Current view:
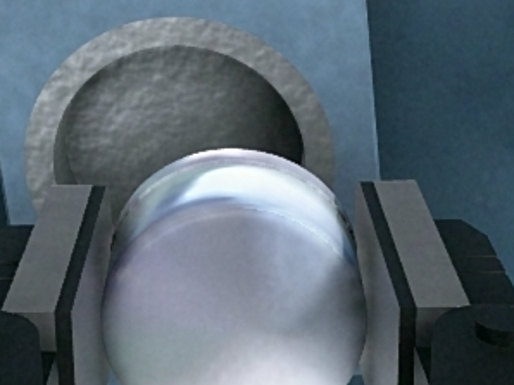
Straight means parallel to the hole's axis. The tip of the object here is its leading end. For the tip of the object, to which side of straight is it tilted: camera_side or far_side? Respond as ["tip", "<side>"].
["tip", "camera_side"]
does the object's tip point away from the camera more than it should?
no
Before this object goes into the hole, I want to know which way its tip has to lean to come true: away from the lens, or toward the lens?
Away from the lens
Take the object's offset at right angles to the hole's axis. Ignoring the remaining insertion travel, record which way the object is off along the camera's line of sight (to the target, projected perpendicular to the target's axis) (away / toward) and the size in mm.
Away, 3 mm
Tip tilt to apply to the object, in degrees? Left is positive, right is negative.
-2°
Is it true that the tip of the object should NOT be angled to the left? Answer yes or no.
yes
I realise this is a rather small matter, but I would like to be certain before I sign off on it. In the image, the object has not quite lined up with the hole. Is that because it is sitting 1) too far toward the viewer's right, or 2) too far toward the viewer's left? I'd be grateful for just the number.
1
